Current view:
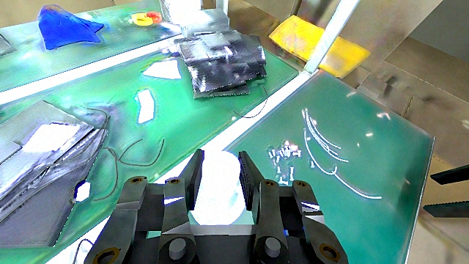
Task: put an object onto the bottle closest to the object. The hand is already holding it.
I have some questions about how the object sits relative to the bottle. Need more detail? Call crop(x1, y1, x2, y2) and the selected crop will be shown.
crop(190, 130, 290, 230)
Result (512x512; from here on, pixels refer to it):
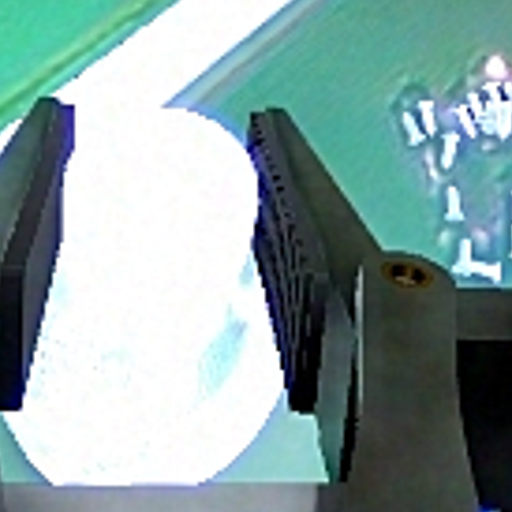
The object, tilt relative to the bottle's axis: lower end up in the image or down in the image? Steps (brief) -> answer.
Lower end at (157, 229)
10 mm back along its center line: (160, 201)
If it were straight, that would be at (160, 213)
The difference has a component of 12.3 px up in the image
At about 5.4 px/mm, that's 12.3 / 5.4 = 2.3 mm
Its top leans asin(2.3 / 10) = 13° that way, so its lower end points down in the image
Answer: Down
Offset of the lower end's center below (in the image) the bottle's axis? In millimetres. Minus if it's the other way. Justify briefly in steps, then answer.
Lower end at (157, 229), bottle at (162, 265)
Gap along the axis ≈ 25.7 mm
Pushed straight on, it lands at (152, 263)
Its miss has a component of 1.5 px up in the image
Scale that way ≈ 4.66 px/mm
Offset = 1.5 / 4.66 = 0.3 mm
Answer: -0.3
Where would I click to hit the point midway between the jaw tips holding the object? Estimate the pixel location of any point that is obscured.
(160, 154)
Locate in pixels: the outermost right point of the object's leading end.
(250, 232)
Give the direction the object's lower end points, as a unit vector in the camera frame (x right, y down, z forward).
[-0.11, 0.70, 0.70]
